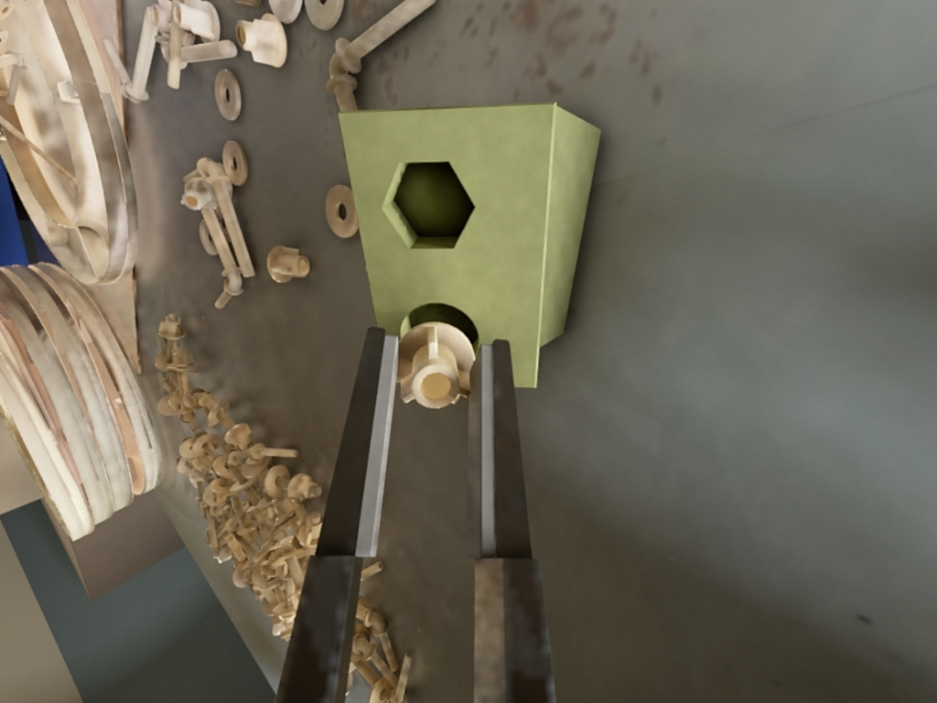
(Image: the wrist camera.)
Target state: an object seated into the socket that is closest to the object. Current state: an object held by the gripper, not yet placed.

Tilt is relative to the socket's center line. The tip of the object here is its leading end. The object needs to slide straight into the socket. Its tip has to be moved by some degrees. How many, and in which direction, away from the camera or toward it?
15 degrees, toward the camera.
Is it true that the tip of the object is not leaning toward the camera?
Yes
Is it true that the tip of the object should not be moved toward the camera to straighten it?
No
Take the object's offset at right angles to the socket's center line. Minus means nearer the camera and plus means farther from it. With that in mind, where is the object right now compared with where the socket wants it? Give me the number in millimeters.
+2.3 mm
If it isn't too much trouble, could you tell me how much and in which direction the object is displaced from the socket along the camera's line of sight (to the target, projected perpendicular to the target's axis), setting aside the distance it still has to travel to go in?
2.3 mm away from the camera
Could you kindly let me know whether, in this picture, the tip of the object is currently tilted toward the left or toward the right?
The tip is tilted toward the left.
